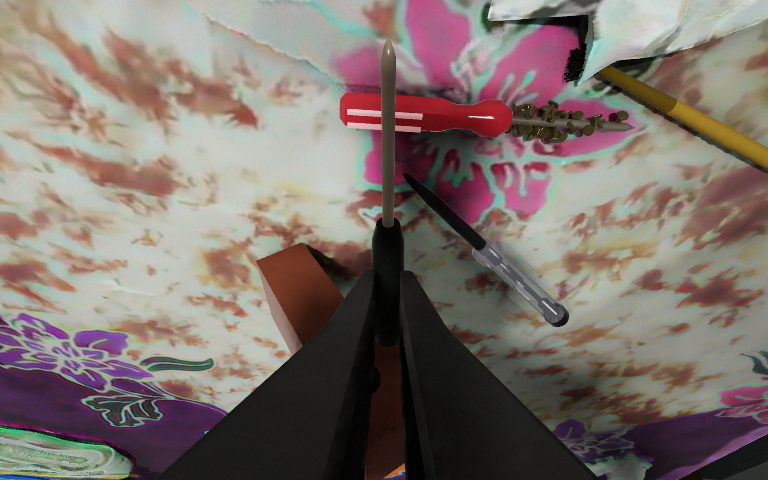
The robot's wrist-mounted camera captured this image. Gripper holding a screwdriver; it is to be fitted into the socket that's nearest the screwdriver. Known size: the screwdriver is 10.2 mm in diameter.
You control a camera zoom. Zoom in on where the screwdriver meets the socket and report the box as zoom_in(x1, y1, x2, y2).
zoom_in(330, 270, 490, 430)
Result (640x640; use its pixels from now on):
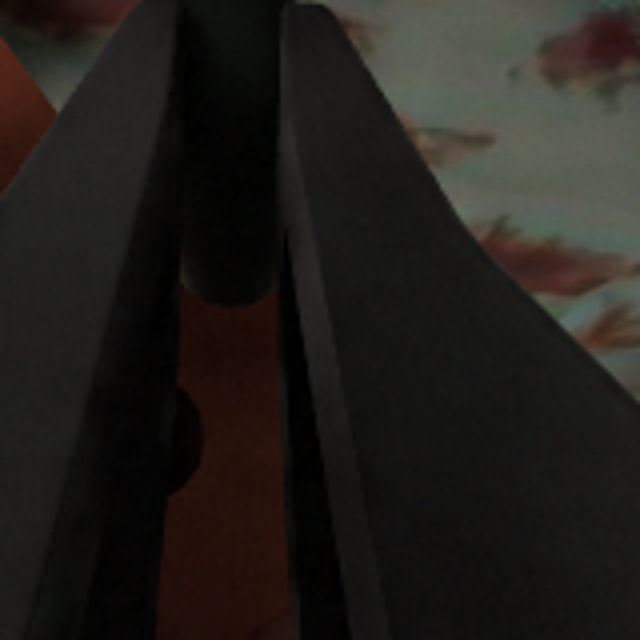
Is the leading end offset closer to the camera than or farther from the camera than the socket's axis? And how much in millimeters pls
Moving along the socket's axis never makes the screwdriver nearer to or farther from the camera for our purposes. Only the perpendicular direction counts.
1.4 mm farther
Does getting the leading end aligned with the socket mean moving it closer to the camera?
Yes
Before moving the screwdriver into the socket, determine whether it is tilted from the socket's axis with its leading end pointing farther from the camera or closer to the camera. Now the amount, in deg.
1 degree closer
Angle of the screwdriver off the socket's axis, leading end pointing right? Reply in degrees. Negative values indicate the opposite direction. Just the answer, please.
1
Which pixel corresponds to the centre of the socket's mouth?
(133, 437)
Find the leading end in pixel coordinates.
(231, 270)
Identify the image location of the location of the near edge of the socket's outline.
(132, 507)
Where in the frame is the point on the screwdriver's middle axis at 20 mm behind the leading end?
(231, 114)
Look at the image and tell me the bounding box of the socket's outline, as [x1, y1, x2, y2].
[61, 372, 205, 507]
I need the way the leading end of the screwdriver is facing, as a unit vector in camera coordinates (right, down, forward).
[0.01, 0.73, 0.68]
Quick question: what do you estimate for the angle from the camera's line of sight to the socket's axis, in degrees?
28
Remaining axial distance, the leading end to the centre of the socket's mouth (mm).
25.2 mm
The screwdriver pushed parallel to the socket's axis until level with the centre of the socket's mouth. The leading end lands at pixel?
(226, 422)
